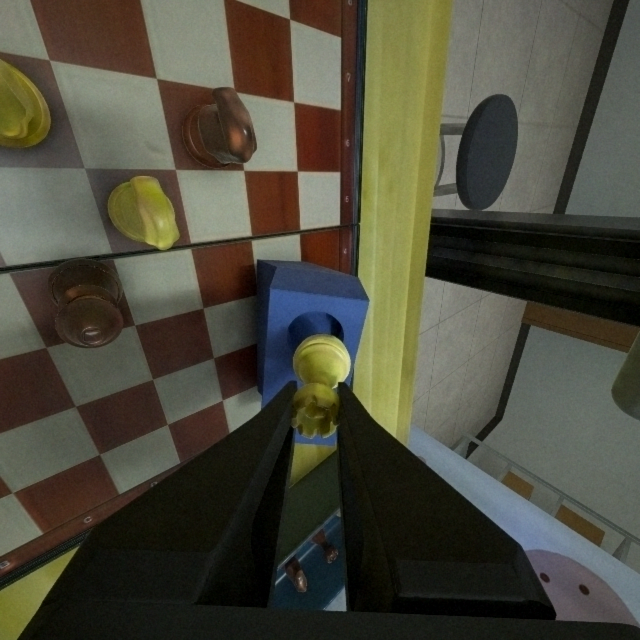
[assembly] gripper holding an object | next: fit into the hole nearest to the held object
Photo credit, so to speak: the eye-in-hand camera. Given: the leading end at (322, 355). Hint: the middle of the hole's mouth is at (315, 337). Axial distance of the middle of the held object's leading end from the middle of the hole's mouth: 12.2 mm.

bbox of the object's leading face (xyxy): [297, 332, 347, 377]
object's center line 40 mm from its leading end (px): (314, 416)
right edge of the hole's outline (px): (344, 335)
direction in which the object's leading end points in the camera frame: [0.07, -0.38, 0.92]
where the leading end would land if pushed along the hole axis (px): (321, 342)
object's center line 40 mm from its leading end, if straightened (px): (327, 423)
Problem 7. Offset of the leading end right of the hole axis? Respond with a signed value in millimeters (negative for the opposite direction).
3
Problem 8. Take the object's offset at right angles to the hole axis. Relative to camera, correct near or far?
Near
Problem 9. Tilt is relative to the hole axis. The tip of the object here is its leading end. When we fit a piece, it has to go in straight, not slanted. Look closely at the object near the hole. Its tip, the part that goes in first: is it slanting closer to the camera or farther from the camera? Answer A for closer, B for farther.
B
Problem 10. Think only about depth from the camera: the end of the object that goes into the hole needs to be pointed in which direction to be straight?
Toward the camera
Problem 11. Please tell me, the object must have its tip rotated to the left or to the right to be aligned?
To the left.
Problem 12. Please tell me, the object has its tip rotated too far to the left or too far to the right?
Too far to the right.
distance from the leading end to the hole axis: 4 mm
